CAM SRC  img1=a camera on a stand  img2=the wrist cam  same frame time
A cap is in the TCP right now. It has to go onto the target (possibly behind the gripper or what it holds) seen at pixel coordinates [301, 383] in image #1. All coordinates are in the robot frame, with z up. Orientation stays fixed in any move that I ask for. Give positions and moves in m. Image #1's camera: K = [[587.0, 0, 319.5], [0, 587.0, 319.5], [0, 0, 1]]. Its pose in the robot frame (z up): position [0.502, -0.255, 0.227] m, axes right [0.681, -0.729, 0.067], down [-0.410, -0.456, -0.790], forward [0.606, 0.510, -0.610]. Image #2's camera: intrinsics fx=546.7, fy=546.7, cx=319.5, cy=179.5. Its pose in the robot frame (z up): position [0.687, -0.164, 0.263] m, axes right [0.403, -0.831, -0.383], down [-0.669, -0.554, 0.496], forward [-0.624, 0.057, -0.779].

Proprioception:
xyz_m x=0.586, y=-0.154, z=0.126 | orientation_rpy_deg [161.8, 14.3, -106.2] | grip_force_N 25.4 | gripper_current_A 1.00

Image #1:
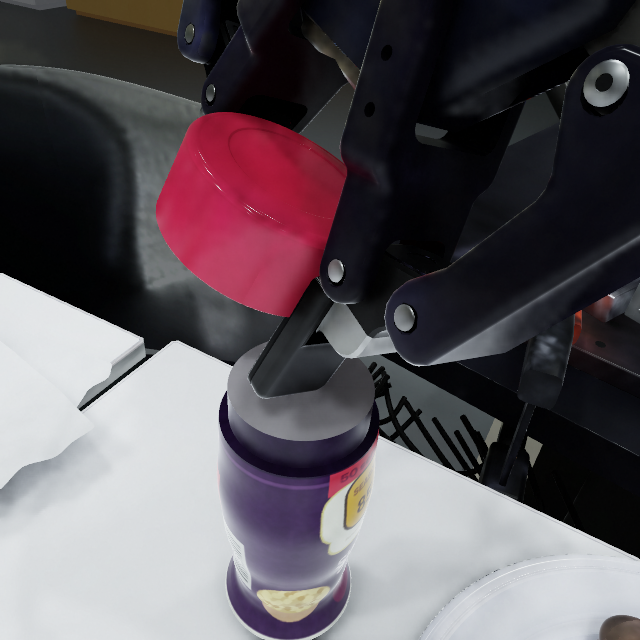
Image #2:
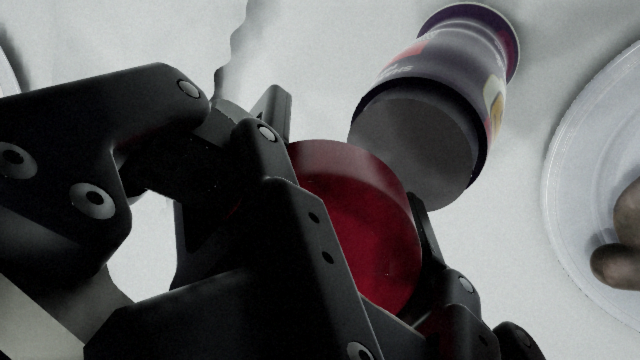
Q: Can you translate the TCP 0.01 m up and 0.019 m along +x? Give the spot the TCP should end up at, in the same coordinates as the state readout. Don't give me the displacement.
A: x=0.605, y=-0.154, z=0.136
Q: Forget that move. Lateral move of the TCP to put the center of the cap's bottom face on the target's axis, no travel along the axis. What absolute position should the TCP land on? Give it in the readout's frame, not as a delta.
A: x=0.592, y=-0.166, z=0.126
